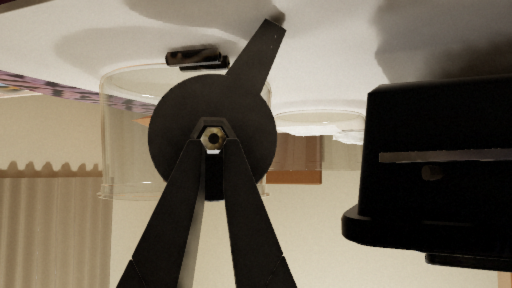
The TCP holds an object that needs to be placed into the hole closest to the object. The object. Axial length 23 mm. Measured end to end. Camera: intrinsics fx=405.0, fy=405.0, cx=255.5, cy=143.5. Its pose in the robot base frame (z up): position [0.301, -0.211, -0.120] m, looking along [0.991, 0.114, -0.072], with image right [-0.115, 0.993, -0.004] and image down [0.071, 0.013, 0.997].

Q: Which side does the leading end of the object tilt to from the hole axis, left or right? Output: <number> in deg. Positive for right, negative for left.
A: -0.1

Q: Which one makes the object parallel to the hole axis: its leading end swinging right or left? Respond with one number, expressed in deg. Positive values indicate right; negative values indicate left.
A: 0.1

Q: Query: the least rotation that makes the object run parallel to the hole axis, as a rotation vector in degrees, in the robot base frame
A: [0, -1, 0]

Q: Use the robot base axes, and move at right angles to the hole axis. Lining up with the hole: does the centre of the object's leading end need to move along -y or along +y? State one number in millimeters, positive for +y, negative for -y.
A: 0.3

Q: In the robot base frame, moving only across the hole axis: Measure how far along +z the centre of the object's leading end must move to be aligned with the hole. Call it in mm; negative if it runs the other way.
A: -2.6

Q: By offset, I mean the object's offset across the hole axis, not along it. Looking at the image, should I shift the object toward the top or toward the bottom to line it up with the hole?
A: Shift it toward the top of the image.

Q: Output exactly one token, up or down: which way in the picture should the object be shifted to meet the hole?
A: up

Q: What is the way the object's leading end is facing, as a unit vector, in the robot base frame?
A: [1.00, 0.00, -0.01]

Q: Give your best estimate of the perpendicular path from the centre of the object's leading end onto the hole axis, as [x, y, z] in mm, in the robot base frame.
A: [0.0, 0.3, -2.6]
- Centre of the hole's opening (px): (213, 136)
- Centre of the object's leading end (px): (212, 144)
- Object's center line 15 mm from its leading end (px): (213, 140)
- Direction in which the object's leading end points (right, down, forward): [-0.12, 0.06, 0.99]
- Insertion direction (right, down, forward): [-0.11, 0.07, 0.99]
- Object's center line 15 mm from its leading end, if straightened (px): (213, 140)
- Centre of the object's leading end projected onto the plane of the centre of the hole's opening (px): (212, 145)
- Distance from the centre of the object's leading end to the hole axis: 2.6 mm
